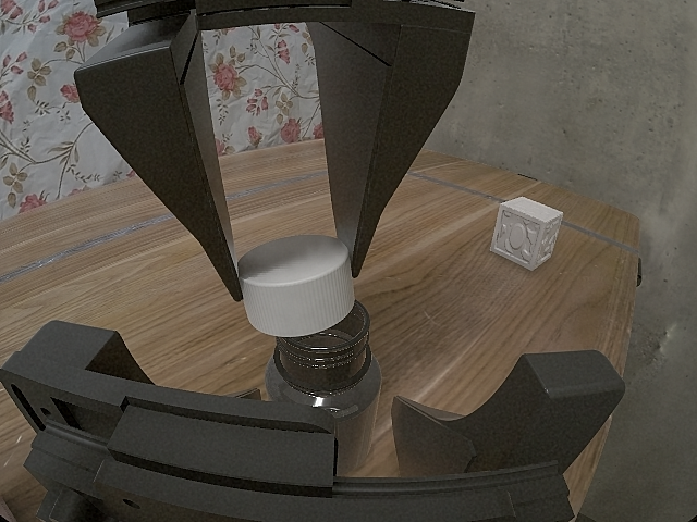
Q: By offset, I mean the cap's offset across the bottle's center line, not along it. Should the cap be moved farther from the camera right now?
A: No
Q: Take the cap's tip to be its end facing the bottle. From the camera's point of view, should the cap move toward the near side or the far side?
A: Toward the near side.
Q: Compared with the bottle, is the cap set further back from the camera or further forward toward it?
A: Further back
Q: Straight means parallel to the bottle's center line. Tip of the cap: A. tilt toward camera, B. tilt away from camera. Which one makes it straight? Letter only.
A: B
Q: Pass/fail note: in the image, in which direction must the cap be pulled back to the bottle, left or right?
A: Right
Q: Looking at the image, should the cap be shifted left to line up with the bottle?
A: No
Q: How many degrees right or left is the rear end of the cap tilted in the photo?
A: 8° left.
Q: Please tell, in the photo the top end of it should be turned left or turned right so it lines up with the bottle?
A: right
